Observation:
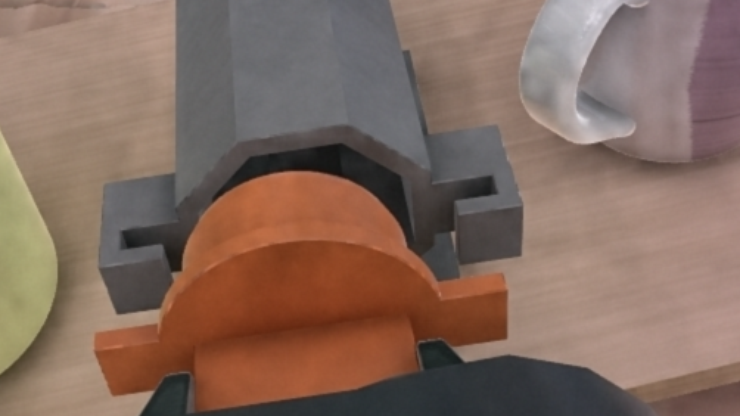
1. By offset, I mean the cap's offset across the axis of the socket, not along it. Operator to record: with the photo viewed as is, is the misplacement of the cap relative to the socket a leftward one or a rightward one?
Leftward
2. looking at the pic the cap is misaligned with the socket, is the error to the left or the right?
to the left
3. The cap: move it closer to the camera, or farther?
Farther
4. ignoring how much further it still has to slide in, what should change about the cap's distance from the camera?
make it farther
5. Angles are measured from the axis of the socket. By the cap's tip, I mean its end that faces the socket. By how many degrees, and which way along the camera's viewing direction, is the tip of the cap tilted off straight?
2° away from the camera
